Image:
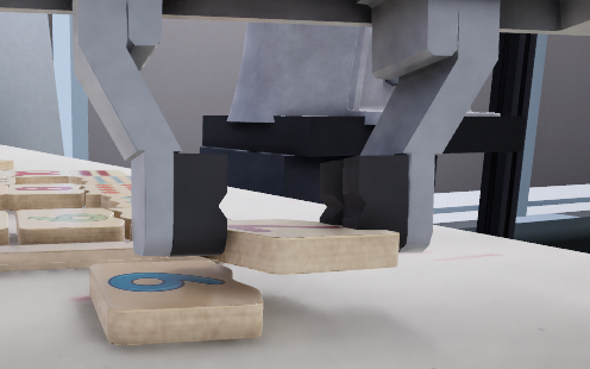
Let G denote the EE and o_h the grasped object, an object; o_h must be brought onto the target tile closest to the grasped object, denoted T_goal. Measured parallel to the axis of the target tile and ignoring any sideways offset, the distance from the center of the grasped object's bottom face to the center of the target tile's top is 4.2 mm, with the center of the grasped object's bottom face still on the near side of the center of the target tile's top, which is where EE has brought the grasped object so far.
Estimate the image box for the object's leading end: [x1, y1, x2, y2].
[174, 245, 412, 275]
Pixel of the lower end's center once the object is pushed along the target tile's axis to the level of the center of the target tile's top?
(283, 279)
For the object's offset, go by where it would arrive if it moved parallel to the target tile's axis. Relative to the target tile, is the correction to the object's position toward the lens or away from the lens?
Toward the lens
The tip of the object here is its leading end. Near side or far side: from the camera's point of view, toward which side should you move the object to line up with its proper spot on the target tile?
Near side
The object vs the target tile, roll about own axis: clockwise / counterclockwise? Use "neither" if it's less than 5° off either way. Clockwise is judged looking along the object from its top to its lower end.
counterclockwise
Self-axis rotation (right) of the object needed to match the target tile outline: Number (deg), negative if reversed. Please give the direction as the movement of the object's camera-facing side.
-14
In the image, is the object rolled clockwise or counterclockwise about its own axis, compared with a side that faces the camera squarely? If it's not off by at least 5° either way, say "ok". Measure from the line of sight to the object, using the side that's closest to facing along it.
counterclockwise
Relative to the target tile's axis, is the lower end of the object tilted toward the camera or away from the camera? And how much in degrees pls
5° toward
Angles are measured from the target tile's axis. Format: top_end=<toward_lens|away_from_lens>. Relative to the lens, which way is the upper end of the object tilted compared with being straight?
top_end=away_from_lens
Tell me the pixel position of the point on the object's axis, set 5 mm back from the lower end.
(284, 231)
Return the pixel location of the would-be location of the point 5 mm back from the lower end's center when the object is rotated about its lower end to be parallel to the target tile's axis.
(285, 231)
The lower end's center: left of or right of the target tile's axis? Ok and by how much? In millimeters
21 mm right
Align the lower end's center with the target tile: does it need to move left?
yes
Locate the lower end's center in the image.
(284, 257)
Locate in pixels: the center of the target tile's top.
(171, 281)
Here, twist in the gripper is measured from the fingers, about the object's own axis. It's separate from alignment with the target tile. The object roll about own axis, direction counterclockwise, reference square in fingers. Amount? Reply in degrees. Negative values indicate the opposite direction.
16
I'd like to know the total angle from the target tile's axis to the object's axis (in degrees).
5
